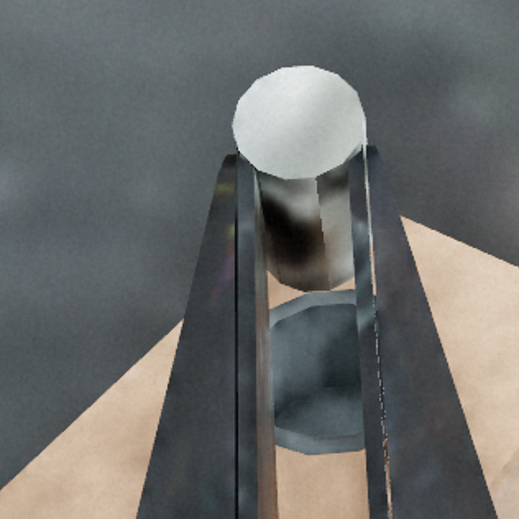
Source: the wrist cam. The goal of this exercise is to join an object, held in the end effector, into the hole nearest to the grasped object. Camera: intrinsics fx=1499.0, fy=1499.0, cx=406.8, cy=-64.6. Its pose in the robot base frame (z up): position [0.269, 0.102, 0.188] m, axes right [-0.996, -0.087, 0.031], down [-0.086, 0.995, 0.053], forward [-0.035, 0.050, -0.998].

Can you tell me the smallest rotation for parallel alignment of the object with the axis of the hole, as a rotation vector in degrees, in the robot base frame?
[20, 4, 1]
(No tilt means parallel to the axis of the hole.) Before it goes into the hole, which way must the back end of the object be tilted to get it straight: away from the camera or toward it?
The back end must be tilted 20° away from the camera.
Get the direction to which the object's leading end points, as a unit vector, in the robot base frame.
[-0.10, 0.65, -0.75]
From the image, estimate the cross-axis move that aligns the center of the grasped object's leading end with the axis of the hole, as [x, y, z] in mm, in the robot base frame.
[0.3, -1.0, -2.0]
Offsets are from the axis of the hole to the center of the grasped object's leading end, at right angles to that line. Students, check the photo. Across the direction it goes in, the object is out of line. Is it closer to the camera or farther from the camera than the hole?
Closer
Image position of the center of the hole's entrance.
(332, 367)
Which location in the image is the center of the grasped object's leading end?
(315, 238)
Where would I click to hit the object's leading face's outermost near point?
(322, 292)
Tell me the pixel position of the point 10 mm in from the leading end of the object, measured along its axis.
(306, 175)
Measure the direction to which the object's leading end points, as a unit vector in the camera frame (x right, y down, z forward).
[0.02, 0.62, 0.79]
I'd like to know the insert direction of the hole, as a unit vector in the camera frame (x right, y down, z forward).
[0.06, 0.85, 0.53]
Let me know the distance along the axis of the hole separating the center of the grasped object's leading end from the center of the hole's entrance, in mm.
16.9
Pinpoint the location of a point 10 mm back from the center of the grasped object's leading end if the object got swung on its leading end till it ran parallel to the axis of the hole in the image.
(302, 139)
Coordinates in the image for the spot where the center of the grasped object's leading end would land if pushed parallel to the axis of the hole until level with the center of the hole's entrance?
(334, 387)
